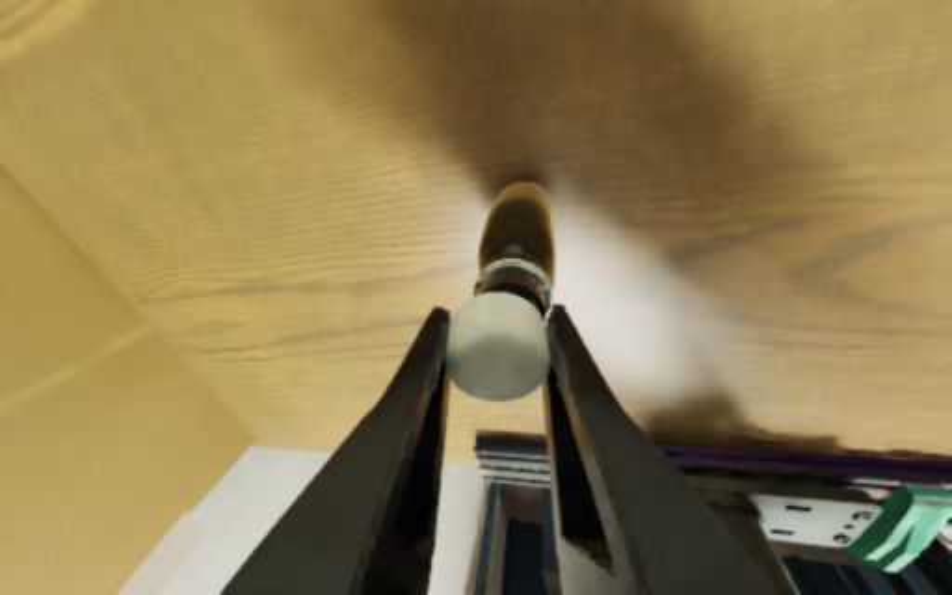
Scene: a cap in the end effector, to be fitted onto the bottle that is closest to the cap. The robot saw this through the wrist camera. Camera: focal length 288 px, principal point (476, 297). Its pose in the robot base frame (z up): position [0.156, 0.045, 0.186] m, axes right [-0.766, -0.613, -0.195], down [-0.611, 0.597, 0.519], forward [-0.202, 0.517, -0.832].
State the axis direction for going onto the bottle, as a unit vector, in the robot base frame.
[0.00, 0.00, -1.00]

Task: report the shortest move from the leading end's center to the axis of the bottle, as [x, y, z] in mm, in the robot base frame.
[-1.8, -2.2, 0.0]

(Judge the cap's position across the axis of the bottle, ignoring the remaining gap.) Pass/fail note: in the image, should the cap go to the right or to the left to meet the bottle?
To the right

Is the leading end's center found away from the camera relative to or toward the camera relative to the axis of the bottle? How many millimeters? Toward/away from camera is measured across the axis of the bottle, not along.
Away, 0.9 mm

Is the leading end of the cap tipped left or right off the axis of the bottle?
Left

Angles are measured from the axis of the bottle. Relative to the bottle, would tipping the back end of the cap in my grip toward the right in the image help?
No

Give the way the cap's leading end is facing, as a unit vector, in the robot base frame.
[0.12, 0.09, -0.99]
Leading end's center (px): (496, 331)
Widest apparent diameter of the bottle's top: 73 px
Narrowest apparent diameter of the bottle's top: 59 px
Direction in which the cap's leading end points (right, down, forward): [0.05, -0.54, 0.84]
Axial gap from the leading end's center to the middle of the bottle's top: 8.6 mm
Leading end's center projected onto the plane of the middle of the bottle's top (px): (500, 316)
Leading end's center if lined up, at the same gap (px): (505, 331)
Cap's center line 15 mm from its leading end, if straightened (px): (489, 365)
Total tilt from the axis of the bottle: 8.4°
